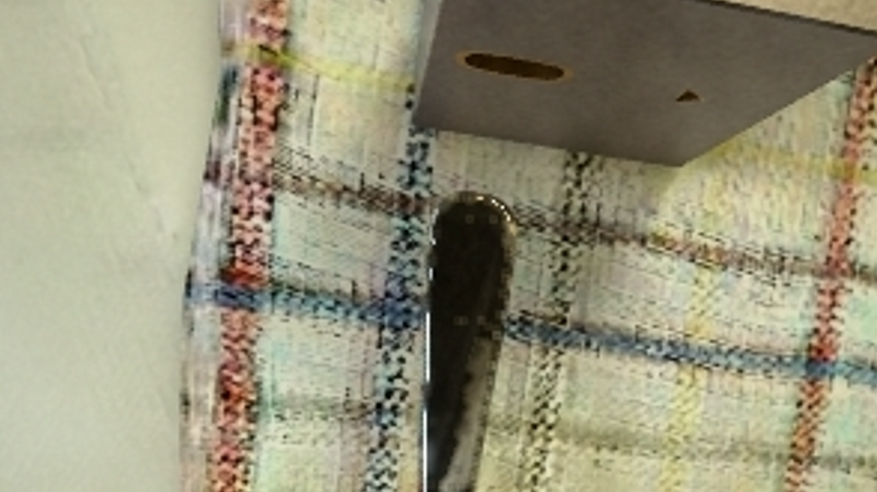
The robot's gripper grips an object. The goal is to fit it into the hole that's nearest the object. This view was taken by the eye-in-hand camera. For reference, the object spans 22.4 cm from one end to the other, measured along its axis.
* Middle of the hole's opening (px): (514, 67)
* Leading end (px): (477, 192)
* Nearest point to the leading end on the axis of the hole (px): (501, 196)
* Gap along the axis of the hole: 25 mm
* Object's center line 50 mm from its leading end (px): (453, 430)
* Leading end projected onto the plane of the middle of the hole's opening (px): (490, 62)
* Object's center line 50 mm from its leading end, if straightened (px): (453, 430)
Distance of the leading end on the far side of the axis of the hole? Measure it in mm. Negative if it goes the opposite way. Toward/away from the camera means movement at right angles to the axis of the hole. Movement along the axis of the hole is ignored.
-1
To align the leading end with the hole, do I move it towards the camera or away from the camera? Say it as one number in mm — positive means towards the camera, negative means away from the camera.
-1
